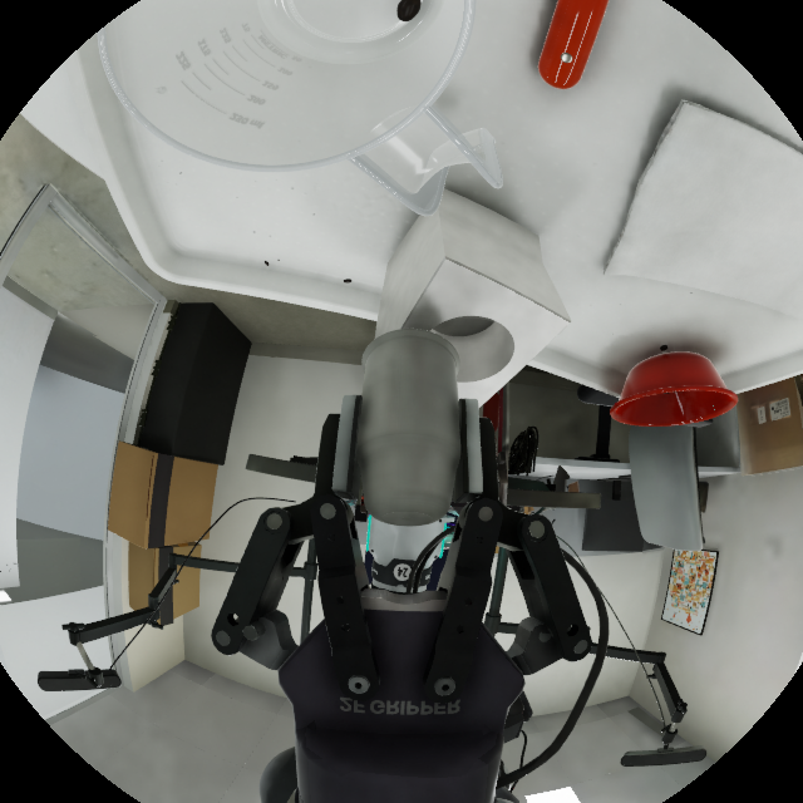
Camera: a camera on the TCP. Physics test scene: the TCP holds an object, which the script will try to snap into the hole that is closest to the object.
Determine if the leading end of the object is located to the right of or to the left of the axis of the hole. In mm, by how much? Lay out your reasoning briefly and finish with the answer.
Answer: Leading end at [410, 362], hole at [467, 352]
Gap along the axis ≈ 13.4 mm
Pushed straight in, it lands at [411, 342]
Its miss has a component of 55.7 px to the left
Scale that way ≈ 2.02 px/mm
Offset = 55.7 / 2.02 = 27.6 mm
So: 27.6 mm left

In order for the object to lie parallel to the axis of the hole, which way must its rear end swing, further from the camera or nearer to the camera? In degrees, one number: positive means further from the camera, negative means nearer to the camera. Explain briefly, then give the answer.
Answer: Leading end at [410, 362]
50 mm back along its center line: [408, 461]
If it were straight, that would be at [408, 463]
The difference has a component of 1.7 px nearer to the camera
At about 1.15 px/mm, that's 1.7 / 1.15 = 1.5 mm
Its rear end leans asin(1.5 / 50) = 2° that way, so its leading end points further from the camera
So: +2

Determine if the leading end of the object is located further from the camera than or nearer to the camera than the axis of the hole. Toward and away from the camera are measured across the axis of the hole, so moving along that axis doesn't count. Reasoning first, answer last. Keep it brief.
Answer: Leading end at [410, 362], hole at [467, 352]
Gap along the axis ≈ 13.4 mm
Pushed straight in, it lands at [411, 342]
Its miss has a component of 12.9 px nearer to the camera
Scale that way ≈ 1.42 px/mm
Offset = 12.9 / 1.42 = 9.1 mm
So: nearer

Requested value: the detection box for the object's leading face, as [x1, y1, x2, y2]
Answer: [363, 326, 458, 392]

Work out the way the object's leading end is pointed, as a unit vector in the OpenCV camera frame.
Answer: [0.03, -0.80, 0.60]

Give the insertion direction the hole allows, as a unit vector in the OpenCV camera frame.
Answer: [0.04, -0.82, 0.58]

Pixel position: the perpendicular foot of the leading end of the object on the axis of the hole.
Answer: [470, 372]

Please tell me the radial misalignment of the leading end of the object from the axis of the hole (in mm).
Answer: 29.0
